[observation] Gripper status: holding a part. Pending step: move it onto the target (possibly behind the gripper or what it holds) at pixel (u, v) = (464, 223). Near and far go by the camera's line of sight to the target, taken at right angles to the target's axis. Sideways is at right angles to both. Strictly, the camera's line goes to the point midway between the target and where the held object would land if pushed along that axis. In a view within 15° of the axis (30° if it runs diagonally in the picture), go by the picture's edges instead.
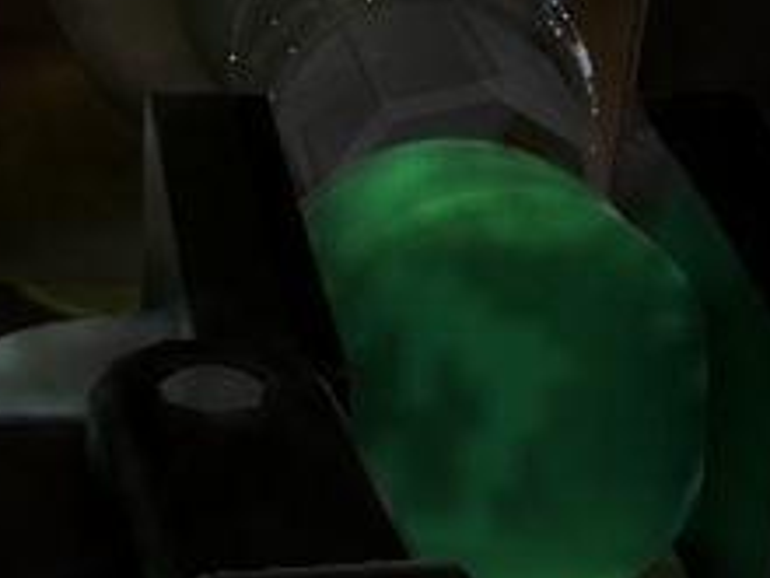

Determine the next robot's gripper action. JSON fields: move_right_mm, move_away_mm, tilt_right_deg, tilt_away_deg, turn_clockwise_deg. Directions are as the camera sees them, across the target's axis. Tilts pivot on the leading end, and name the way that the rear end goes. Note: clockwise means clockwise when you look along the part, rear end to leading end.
{"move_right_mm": 4.3, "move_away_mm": -1.6, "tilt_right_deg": -5, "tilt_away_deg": 10, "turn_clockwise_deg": 0}
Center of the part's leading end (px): (442, 336)
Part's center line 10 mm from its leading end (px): (475, 379)
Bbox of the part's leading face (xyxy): [240, 136, 643, 529]
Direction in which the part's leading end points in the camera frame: [-0.04, -0.23, 0.97]
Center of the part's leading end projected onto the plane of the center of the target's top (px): (413, 270)
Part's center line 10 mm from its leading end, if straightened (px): (474, 410)
